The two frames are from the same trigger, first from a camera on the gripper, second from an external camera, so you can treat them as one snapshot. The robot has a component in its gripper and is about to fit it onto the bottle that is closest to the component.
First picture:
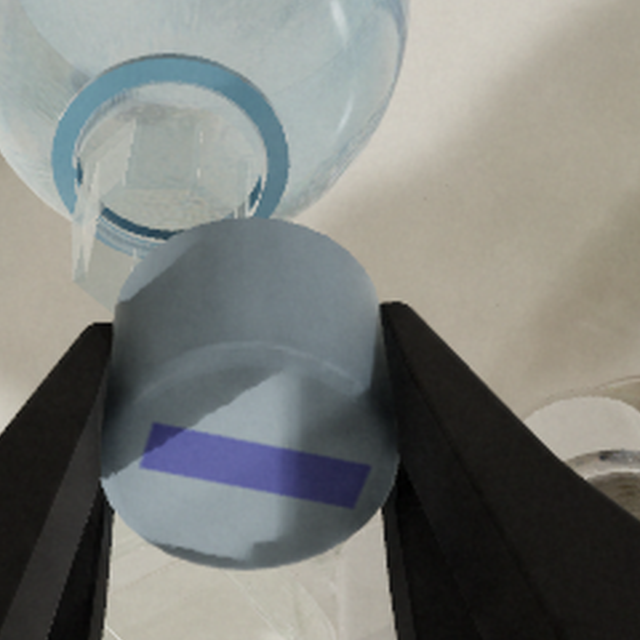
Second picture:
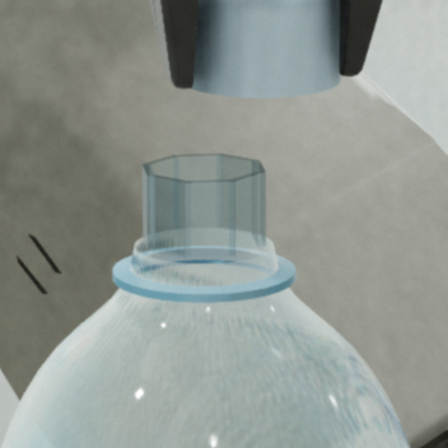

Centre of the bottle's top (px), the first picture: (160, 253)
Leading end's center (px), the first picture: (248, 328)
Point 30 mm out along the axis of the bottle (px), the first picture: (134, 466)
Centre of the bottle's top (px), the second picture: (203, 167)
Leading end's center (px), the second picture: (260, 79)
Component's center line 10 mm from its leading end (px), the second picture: (260, 24)
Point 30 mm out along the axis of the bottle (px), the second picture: (202, 2)
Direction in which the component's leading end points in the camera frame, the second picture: [0.01, 0.96, 0.28]
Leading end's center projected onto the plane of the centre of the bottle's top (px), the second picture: (260, 162)
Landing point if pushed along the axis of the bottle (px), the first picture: (247, 236)
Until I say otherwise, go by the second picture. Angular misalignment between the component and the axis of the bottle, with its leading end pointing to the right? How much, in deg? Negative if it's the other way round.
0
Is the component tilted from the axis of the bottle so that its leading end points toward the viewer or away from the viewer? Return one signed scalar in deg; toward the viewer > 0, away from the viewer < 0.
-1
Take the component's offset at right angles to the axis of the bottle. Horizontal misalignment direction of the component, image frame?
right
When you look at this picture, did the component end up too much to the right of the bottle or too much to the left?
right
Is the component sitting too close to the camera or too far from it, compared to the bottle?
Too far
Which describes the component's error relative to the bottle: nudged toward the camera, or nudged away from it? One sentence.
It's nudged away from the camera.
